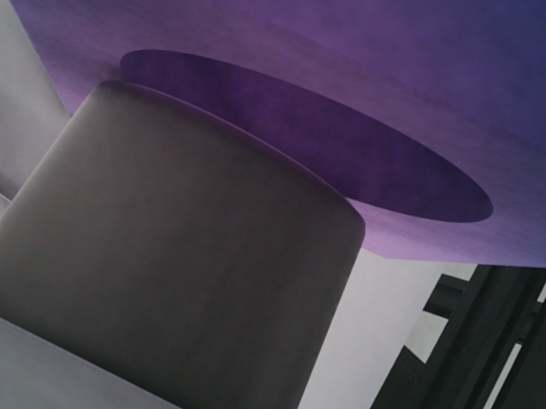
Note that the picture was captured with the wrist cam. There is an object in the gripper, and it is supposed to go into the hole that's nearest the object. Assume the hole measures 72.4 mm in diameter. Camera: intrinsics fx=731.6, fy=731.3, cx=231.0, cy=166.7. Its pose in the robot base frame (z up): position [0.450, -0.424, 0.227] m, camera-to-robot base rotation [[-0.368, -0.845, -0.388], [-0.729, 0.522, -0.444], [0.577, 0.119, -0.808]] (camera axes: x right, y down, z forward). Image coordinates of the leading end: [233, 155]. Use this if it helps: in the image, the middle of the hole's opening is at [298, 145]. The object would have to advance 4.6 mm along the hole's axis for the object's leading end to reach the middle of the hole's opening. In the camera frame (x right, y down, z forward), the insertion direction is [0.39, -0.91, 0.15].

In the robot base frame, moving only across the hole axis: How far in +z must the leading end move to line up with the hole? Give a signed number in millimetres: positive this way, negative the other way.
16.3
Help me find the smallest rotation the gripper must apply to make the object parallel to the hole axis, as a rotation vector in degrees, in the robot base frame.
[2, 2, 4]
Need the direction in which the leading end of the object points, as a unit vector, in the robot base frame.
[0.50, -0.86, 0.05]
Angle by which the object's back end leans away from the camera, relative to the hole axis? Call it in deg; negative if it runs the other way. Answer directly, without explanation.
-0.1
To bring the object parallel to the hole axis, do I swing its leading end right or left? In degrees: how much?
5.0° left
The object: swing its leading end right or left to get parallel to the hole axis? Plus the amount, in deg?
5.0° left
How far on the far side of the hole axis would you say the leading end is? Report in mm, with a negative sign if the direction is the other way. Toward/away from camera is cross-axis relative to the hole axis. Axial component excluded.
12.2
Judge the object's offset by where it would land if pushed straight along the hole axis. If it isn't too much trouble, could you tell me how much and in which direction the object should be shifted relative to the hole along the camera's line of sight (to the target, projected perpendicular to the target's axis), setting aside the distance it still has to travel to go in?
12.2 mm toward the camera
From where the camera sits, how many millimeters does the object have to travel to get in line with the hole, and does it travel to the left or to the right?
10.9 mm, to the right
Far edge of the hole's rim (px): [280, 172]
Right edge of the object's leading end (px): [365, 225]
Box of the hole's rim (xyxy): [120, 49, 493, 222]
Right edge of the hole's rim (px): [478, 221]
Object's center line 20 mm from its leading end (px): [185, 242]
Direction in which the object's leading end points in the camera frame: [0.47, -0.87, 0.15]
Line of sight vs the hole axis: 77.9°
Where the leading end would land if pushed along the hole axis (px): [242, 134]
